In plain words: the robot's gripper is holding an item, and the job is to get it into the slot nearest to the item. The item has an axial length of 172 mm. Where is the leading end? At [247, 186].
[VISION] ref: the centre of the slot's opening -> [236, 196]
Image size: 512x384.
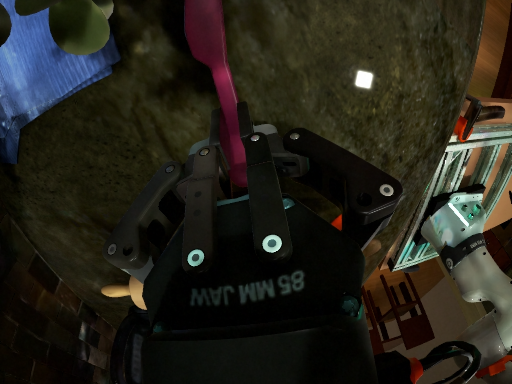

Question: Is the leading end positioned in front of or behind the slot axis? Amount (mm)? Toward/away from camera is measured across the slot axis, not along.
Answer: 4.0 mm behind
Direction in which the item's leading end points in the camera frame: [0.16, 0.74, 0.65]
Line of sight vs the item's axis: 51 deg
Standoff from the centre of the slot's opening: 3.6 mm
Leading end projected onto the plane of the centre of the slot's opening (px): [247, 189]
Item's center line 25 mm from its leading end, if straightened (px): [241, 160]
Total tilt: 1 deg
